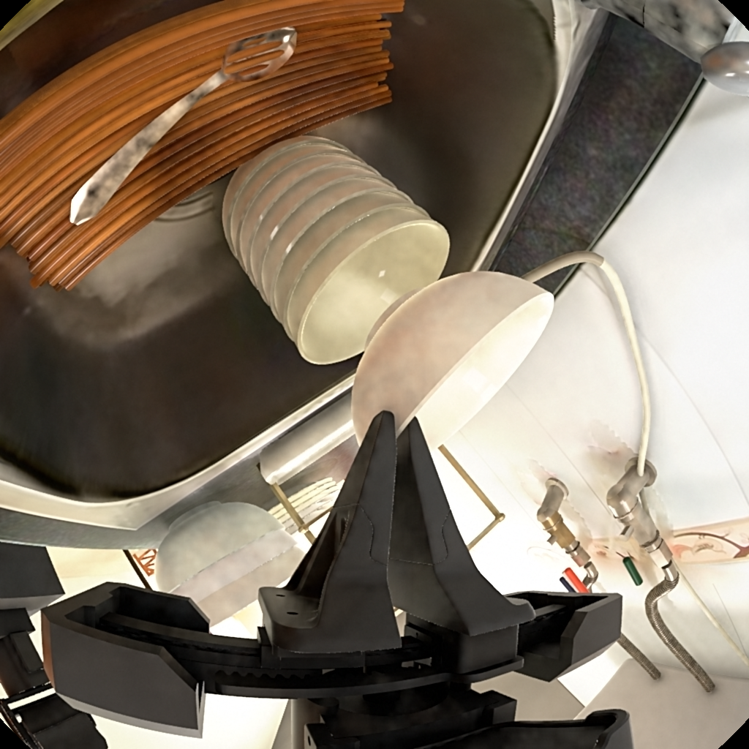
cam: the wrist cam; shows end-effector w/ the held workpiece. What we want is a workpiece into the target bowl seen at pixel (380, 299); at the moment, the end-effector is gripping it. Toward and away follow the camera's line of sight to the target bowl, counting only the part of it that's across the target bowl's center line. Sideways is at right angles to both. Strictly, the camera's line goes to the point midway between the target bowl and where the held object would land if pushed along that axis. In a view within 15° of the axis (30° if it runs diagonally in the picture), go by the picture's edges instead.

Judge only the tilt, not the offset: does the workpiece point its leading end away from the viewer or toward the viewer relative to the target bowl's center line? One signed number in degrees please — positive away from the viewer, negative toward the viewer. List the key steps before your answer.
If it were straight, the workpiece would be seen about 71° from end-on
It's seen about 65° from end-on
Its rear end leans 71 - 65 = 6° toward the viewer, so its leading end points away from the viewer
So: 6

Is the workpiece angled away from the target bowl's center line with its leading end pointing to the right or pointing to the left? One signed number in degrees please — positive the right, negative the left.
-4

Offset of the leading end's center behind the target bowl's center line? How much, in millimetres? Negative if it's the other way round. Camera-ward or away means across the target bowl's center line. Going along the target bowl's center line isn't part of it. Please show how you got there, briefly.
Leading end at x=402, y=326, target bowl at x=380, y=299
Gap along the axis ≈ 30.7 mm
Pushed straight in, it lands at x=365, y=287
Its miss has a component of 18.3 px toward the viewer
Scale that way ≈ 0.77 px/mm
Offset = 18.3 / 0.77 = 23.8 mm
So: -23.8

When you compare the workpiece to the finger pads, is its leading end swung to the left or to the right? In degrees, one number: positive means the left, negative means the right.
36
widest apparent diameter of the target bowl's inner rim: 181 px
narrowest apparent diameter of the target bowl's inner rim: 81 px
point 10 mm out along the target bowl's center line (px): x=390, y=310
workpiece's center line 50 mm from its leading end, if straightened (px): x=468, y=399
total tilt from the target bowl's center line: 7°
